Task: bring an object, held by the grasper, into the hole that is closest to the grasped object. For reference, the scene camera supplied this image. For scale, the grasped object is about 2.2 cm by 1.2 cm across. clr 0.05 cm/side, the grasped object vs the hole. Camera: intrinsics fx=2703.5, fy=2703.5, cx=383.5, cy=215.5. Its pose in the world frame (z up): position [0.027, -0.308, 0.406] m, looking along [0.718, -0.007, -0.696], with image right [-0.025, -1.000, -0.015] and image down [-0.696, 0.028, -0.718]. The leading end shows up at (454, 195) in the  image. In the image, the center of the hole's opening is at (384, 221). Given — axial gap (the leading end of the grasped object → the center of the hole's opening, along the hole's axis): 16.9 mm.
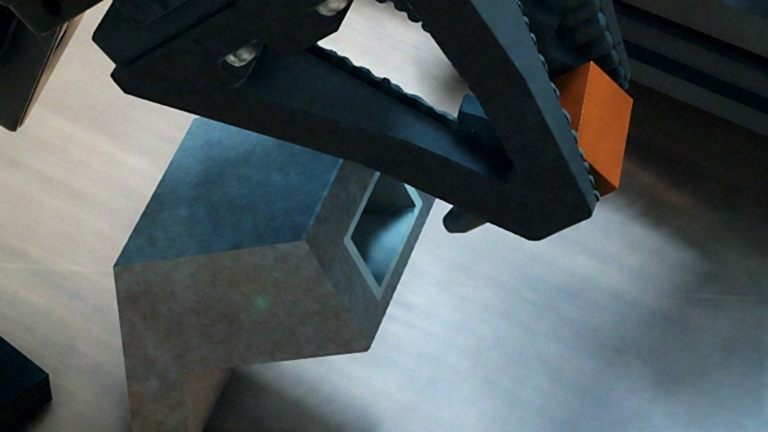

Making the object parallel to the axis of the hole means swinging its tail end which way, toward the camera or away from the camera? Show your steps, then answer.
If it were straight, the object would be seen about 61° from end-on
It's seen about 54° from end-on
Its tail end leans 61 - 54 = 7° toward the camera, so its leading end points away from the camera
Final answer: away

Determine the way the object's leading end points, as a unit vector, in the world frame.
[0.21, 0.73, -0.65]

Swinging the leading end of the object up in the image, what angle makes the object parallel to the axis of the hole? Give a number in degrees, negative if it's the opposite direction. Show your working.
Leading end at (454, 195)
30 mm back along its center line: (579, 136)
If it were straight, that would be at (600, 174)
The difference has a component of 40.3 px up in the image
At about 5.63 px/mm, that's 40.3 / 5.63 = 7.2 mm
Its tail end leans asin(7.2 / 30) = 14° that way, so its leading end points down in the image
Final answer: +14

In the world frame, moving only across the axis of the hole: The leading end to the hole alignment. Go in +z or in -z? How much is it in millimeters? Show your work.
Move down in the image ≈ 3.0 mm, along [-0.69, -0.11, -0.71]
Move away from the camera ≈ 2.2 mm, along [0.66, -0.51, -0.56]
z: 3.0 × -0.71 + 2.2 × -0.56 = -3.4 mm
Final answer: -z, 3.4 mm

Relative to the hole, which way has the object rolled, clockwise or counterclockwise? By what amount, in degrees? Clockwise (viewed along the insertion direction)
counterclockwise, 8 deg

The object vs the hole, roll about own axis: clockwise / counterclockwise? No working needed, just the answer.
counterclockwise

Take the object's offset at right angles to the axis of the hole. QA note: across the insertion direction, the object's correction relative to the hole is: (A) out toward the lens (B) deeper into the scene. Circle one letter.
B

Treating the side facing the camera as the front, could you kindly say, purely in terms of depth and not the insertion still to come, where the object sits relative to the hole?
In front of it

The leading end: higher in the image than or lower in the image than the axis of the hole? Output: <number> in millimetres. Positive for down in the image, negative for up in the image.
-3.0

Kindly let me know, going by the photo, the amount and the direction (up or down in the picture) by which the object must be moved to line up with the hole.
Down, 3.0 mm

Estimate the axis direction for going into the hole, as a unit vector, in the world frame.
[0.30, 0.85, -0.43]

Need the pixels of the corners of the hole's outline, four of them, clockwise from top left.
(388, 155), (416, 206), (379, 288), (350, 237)

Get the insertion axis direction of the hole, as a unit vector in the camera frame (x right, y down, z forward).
[-0.85, 0.12, 0.51]

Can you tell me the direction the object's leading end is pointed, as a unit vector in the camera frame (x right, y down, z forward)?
[-0.72, 0.34, 0.60]

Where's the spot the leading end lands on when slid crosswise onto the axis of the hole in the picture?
(462, 210)

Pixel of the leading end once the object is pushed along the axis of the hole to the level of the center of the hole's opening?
(375, 206)
